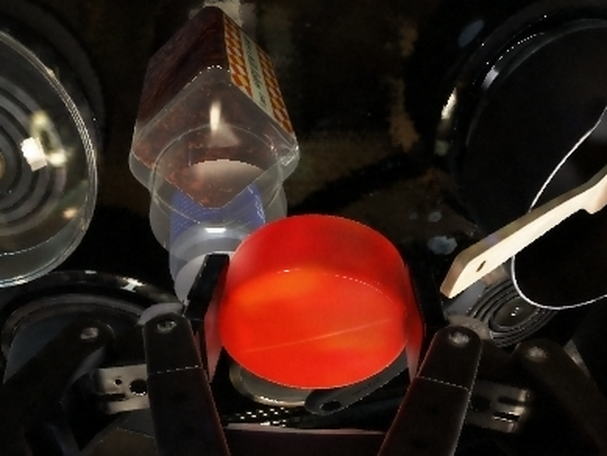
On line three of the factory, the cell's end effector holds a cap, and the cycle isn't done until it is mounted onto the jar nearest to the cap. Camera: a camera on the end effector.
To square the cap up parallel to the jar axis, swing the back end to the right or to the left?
right
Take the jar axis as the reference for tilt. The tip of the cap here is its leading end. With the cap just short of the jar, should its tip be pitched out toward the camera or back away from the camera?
Out toward the camera
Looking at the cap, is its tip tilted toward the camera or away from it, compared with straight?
away
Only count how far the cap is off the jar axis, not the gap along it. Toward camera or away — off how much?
2.8 mm away from the camera.
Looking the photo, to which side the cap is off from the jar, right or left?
Right
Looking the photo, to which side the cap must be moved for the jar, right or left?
Left
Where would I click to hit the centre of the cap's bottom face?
(316, 283)
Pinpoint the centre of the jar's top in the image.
(218, 217)
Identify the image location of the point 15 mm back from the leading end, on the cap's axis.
(314, 318)
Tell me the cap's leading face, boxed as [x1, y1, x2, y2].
[228, 213, 405, 338]
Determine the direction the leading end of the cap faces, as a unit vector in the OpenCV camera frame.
[0.06, -0.60, 0.80]
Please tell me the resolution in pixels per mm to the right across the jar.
2.7
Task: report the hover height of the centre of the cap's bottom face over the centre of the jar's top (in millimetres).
36.6 mm
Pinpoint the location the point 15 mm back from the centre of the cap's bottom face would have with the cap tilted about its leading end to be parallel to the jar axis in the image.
(327, 320)
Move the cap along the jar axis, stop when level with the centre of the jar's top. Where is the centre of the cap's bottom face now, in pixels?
(296, 209)
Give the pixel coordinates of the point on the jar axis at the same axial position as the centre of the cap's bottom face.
(226, 294)
